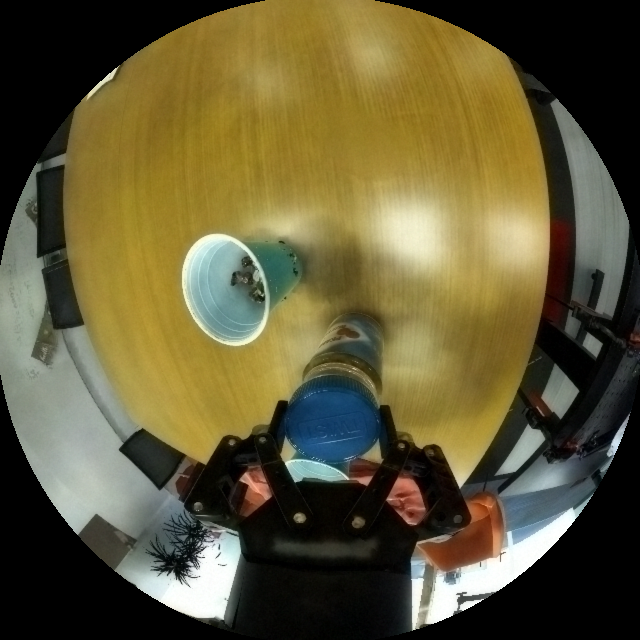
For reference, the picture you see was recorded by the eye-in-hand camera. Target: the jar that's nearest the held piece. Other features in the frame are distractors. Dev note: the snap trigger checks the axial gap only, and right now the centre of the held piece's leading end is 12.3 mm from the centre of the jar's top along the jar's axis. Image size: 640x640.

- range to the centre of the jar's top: 19.0 cm

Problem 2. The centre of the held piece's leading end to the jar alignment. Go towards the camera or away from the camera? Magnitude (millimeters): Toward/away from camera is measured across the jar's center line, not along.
0.5 mm towards
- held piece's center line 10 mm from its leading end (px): [332, 423]

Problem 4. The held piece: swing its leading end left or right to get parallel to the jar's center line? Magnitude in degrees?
8° right

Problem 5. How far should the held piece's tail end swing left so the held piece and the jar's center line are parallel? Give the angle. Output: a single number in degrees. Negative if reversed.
8
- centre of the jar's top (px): [335, 404]
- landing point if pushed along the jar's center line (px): [336, 405]
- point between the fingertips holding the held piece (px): [333, 405]
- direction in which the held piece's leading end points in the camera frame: [0.08, -0.16, 0.98]
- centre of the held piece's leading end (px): [332, 415]
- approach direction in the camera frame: [0.27, -0.38, 0.88]

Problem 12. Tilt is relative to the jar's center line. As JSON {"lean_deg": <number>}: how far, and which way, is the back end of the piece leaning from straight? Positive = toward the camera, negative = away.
{"lean_deg": 16}
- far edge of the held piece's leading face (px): [323, 448]
